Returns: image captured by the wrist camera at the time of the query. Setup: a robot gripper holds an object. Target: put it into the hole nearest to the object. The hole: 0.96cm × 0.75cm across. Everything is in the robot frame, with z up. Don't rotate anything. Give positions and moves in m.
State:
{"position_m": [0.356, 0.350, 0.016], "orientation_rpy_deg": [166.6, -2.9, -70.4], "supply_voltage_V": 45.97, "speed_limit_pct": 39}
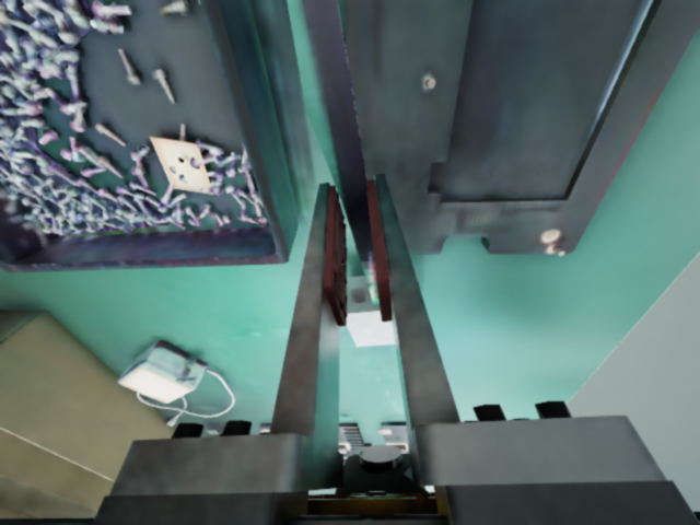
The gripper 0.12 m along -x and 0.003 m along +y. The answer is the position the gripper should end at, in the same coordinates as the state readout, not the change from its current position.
[0.236, 0.353, 0.016]
